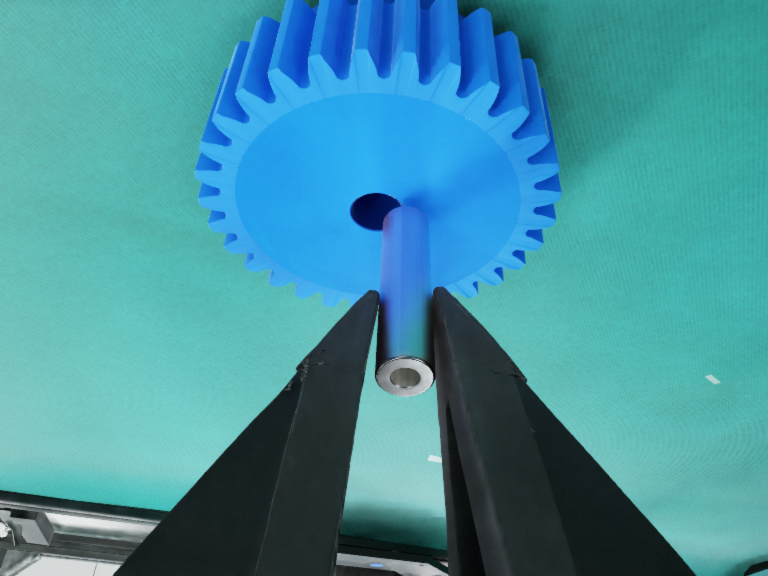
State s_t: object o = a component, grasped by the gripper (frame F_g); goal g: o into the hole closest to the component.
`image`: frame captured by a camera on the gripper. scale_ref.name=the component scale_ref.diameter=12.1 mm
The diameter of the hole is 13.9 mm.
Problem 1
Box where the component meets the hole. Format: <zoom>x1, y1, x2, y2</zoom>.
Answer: <zoom>250, 130, 530, 410</zoom>
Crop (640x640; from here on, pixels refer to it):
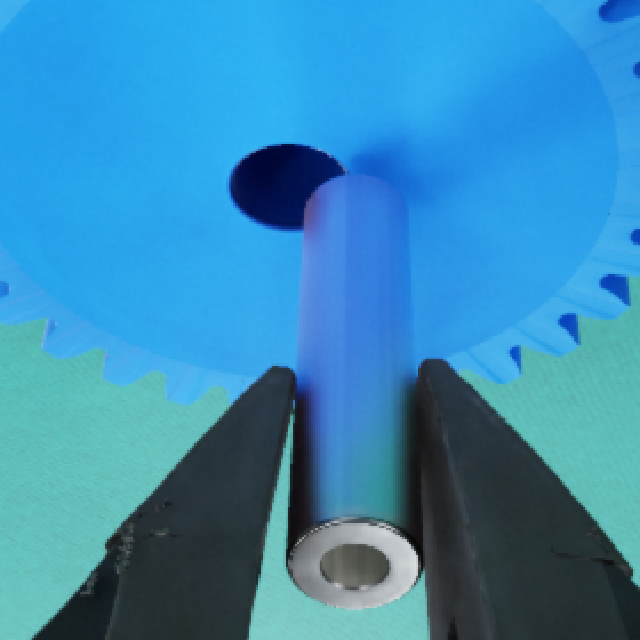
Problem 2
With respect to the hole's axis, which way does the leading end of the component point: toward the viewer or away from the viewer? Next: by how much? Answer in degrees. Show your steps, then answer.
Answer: Leading end at (356, 216)
50 mm back along its center line: (354, 538)
If it were straight, that would be at (347, 606)
The difference has a component of 56.8 px toward the viewer
At about 5.27 px/mm, that's 56.8 / 5.27 = 10.8 mm
Its rear end leans asin(10.8 / 50) = 12° that way, so its leading end points away from the viewer
=> Away, 12°
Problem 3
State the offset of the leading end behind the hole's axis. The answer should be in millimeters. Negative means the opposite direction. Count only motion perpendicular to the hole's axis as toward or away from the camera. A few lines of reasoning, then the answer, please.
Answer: Leading end at (356, 216), hole at (290, 189)
Gap along the axis ≈ 5.7 mm
Pushed straight in, it lands at (357, 180)
Its miss has a component of 11.9 px toward the viewer
Scale that way ≈ 5.91 px/mm
Offset = 11.9 / 5.91 = 2.0 mm
=> -2.0
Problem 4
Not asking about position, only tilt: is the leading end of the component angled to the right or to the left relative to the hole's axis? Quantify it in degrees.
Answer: 0°
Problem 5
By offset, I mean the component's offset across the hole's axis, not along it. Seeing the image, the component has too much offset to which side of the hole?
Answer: The right
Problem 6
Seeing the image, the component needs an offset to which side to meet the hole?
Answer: The left
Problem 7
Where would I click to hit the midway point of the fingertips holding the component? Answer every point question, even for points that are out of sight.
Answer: (355, 416)
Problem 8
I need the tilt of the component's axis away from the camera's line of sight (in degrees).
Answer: 35°
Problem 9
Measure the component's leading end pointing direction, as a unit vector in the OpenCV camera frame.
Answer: [0.03, -0.65, 0.76]
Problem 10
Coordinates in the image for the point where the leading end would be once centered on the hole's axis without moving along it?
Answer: (288, 225)
